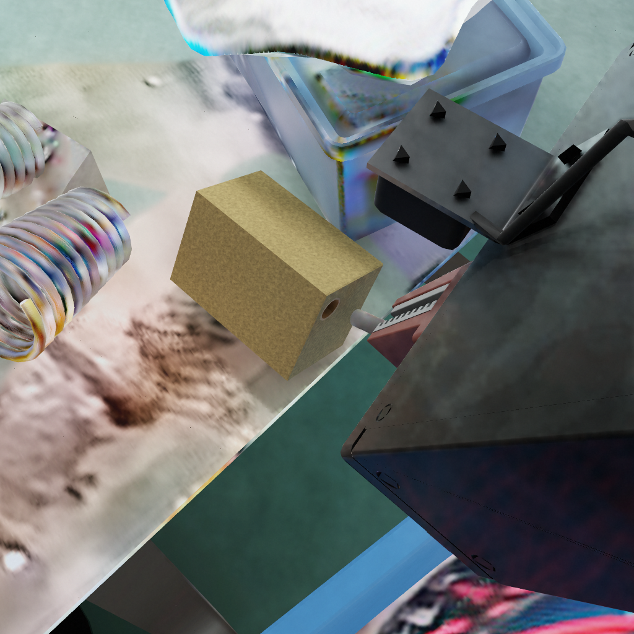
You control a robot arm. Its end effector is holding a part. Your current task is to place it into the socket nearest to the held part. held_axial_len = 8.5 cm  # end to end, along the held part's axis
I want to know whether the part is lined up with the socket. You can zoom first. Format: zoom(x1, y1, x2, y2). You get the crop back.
zoom(300, 260, 400, 360)
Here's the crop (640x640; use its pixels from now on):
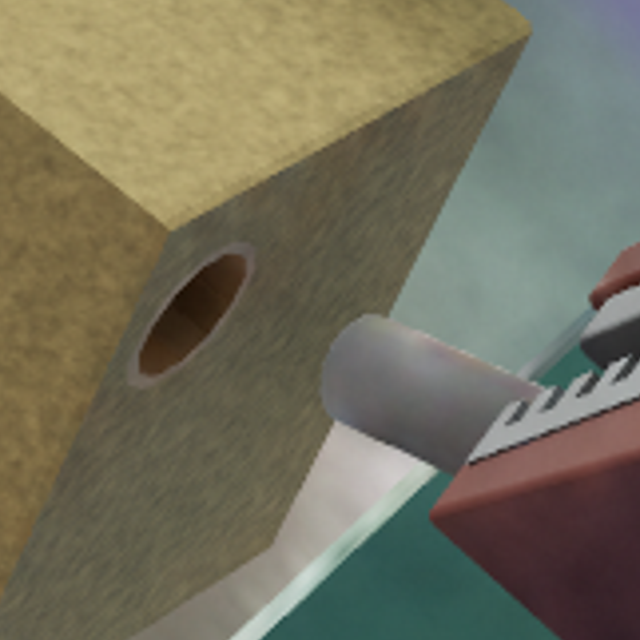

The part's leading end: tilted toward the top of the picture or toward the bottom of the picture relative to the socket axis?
down

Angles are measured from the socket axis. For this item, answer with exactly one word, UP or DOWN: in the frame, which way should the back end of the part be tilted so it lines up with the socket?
DOWN

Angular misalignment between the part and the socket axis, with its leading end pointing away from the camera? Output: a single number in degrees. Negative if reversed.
9.6

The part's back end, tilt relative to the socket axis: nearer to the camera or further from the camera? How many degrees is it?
9.6° nearer

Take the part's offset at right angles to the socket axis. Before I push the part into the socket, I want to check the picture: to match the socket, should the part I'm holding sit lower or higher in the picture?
lower

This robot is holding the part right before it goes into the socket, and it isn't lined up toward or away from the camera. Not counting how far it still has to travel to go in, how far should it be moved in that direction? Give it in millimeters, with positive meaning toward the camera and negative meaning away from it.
+6.7 mm
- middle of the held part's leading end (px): [336, 358]
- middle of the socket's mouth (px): [192, 314]
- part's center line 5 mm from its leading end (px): [412, 391]
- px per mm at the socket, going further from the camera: 5.7
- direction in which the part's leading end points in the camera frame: [-0.81, -0.37, 0.46]
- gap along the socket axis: 5.9 mm
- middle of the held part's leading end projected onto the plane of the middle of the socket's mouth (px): [257, 294]
